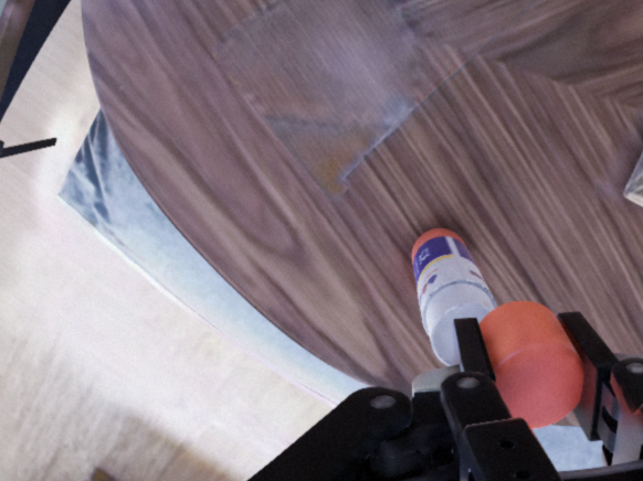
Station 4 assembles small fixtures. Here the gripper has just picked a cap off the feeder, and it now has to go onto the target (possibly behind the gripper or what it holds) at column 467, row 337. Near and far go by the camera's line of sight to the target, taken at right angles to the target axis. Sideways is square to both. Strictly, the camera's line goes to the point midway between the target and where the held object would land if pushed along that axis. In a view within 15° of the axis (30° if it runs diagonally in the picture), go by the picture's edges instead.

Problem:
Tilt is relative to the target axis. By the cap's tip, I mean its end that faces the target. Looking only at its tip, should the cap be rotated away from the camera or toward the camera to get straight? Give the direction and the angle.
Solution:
Away from the camera, 4.0°
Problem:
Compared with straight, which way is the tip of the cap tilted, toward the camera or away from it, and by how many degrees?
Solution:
Toward the camera, 4.0°
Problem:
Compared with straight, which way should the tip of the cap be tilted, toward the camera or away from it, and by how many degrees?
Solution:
Away from the camera, 4.0°
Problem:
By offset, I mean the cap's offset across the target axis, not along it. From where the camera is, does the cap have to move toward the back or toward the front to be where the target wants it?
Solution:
back
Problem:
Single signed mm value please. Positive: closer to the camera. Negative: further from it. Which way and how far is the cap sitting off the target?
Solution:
0.9
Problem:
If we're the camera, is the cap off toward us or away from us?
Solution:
toward us
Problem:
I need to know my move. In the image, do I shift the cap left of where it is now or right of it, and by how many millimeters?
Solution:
Left of it, 13.4 mm
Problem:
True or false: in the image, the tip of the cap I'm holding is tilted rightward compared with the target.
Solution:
True
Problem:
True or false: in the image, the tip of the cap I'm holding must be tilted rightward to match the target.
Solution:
False
